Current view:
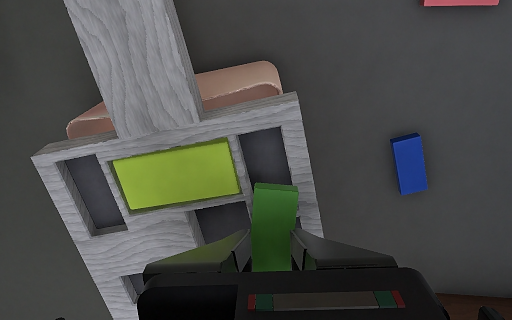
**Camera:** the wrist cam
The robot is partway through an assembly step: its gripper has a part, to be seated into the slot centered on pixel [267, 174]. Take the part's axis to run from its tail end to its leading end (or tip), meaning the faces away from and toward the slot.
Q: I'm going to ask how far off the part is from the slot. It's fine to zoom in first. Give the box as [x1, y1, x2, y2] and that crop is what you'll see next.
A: [160, 50, 400, 290]
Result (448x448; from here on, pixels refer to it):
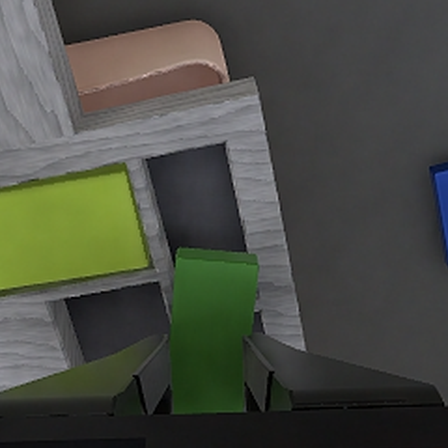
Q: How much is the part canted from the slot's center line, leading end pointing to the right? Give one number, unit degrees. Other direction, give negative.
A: 1
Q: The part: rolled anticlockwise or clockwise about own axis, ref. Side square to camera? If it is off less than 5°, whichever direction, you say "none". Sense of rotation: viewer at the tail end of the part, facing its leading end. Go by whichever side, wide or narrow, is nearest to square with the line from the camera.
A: none
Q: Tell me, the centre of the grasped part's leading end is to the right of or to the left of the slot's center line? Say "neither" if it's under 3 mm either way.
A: neither
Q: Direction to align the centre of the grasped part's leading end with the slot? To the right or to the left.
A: left
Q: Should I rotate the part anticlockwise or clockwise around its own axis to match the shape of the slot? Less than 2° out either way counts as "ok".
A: anticlockwise
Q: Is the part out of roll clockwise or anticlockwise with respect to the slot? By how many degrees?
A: 16° clockwise
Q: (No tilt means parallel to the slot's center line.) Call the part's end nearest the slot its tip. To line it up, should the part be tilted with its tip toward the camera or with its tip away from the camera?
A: Tilt it 8° with its tip toward the camera.
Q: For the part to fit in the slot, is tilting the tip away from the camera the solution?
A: No
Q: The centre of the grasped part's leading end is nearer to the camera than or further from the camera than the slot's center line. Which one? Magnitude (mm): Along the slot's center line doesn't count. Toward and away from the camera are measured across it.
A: 17 mm further
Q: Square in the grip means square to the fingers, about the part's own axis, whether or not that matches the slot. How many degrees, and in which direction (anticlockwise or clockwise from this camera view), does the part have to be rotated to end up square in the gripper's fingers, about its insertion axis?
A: 7°, anticlockwise
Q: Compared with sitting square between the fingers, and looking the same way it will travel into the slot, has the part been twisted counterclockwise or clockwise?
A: clockwise
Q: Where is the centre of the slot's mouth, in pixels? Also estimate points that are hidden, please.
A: [201, 231]
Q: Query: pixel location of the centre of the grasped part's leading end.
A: [210, 332]
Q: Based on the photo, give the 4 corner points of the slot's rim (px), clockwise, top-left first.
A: [139, 158], [225, 141], [258, 298], [179, 311]
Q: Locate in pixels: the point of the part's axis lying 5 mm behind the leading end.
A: [209, 341]
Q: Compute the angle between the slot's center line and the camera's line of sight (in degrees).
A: 27
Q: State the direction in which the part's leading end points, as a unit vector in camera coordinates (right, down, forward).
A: [0.06, -0.29, 0.96]
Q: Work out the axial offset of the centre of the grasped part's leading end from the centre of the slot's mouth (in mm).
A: 20
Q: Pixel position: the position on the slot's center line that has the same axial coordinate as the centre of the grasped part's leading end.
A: [201, 270]
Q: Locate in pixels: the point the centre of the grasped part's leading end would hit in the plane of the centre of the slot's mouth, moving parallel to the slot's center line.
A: [209, 288]
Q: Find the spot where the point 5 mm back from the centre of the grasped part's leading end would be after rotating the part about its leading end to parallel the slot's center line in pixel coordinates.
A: [210, 344]
